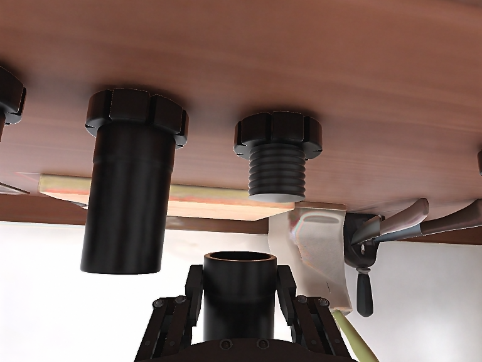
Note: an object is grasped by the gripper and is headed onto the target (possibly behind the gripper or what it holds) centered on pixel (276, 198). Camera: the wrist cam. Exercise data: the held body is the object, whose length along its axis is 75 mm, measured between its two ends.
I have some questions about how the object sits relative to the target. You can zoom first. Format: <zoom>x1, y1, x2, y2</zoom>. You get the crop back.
<zoom>110, 112, 360, 362</zoom>
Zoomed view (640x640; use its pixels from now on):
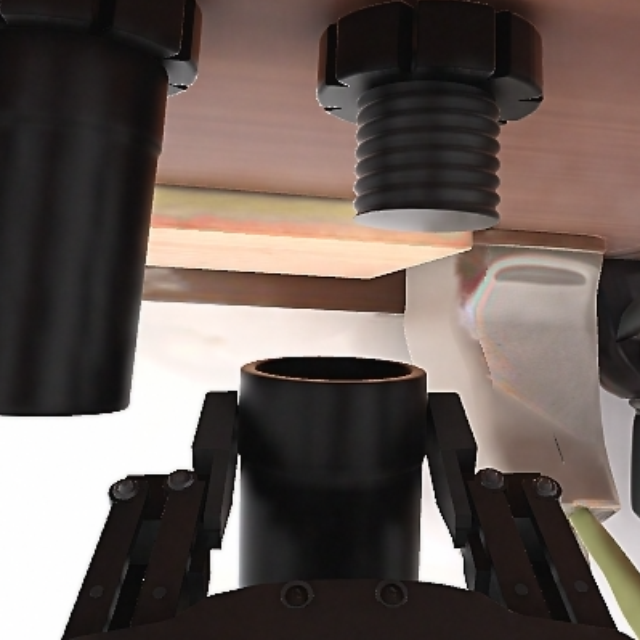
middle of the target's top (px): (425, 222)
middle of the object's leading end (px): (333, 367)
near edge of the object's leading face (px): (327, 382)
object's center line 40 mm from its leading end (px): (329, 547)
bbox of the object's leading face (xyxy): [240, 355, 426, 383]
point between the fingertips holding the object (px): (333, 425)
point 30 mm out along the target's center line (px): (423, 349)
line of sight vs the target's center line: 81°
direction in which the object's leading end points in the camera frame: [0.02, -0.99, 0.10]
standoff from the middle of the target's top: 35.0 mm
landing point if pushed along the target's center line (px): (339, 218)
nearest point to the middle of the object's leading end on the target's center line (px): (422, 371)
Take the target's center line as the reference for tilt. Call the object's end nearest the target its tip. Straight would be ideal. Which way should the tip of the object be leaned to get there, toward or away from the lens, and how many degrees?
Away from the lens, 6°
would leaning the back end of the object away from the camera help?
no
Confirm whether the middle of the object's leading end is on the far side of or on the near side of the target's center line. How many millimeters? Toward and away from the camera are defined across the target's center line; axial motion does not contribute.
Unclear from this view: probably between 9.0 mm to the near side and 1.0 mm to the far side. I'd look again from closer, or from another side.
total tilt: 6°
